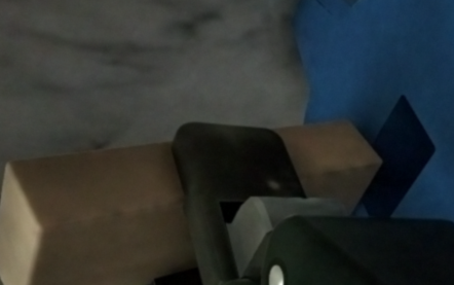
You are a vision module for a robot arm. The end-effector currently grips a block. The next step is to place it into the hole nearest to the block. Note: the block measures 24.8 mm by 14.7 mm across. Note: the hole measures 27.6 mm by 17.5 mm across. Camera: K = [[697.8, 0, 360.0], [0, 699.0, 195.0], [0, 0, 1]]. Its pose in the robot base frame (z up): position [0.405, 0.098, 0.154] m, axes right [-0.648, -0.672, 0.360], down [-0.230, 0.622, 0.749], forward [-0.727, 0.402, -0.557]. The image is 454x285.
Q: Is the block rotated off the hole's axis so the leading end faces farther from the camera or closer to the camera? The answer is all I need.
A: Farther
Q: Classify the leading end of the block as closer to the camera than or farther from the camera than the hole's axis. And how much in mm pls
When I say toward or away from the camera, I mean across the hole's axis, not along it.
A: 14.4 mm farther
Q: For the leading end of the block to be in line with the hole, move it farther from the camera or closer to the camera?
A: Closer
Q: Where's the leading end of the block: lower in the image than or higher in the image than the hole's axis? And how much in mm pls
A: 3.1 mm lower
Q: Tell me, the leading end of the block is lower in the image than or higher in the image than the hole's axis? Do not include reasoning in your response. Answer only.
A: Lower
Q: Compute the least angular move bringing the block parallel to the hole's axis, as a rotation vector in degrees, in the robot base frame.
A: [-5, 13, 1]
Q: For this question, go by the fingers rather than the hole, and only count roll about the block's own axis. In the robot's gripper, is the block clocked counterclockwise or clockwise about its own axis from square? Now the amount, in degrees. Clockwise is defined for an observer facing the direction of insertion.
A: 1.6° counterclockwise
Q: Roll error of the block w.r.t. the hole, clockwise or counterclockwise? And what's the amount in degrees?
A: 1.0° counterclockwise
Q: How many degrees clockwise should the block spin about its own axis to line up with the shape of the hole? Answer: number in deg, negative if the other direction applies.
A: 1.0
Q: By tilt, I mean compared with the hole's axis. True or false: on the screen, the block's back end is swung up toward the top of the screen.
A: False
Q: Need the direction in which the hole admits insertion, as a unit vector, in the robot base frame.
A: [-0.94, -0.33, 0.00]
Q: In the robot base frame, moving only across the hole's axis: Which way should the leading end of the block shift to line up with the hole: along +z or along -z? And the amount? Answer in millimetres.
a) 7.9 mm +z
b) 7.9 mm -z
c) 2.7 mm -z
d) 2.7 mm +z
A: a
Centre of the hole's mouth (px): [390, 165]
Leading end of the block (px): [344, 176]
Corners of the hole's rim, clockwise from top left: [402, 92], [436, 149], [377, 234], [350, 178]
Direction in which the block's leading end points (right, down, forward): [0.71, -0.16, 0.68]
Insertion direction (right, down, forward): [0.83, 0.01, 0.55]
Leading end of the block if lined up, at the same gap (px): [380, 164]
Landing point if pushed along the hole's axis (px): [354, 177]
